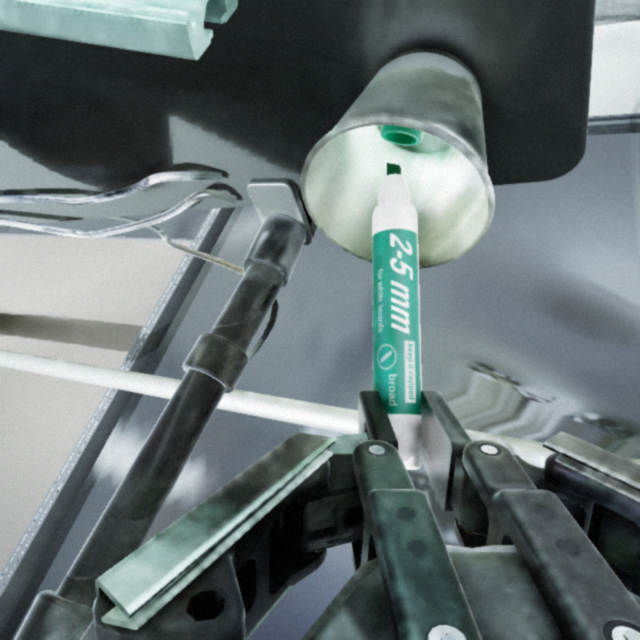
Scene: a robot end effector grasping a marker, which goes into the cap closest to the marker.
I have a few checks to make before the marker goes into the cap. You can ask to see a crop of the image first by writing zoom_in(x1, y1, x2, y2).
zoom_in(320, 100, 490, 270)
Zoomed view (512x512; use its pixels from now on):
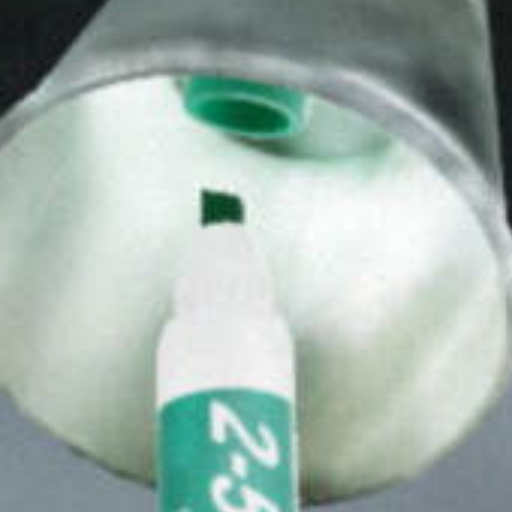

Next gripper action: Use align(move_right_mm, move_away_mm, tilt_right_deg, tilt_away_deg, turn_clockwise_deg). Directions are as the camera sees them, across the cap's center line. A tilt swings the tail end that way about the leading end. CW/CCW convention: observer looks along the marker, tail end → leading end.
align(1.3, 4.6, -12, 15, 0)
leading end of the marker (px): x=217, y=190
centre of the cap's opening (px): x=243, y=115
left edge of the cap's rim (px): x=196, y=107
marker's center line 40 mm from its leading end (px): x=221, y=486
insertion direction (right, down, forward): [0.20, -0.98, -0.06]
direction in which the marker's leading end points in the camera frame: [0.02, -0.98, 0.22]

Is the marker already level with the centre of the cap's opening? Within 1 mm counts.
no
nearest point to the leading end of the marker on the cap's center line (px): x=224, y=202
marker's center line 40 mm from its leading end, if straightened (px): x=152, y=496
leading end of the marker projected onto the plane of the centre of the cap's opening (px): x=236, y=102
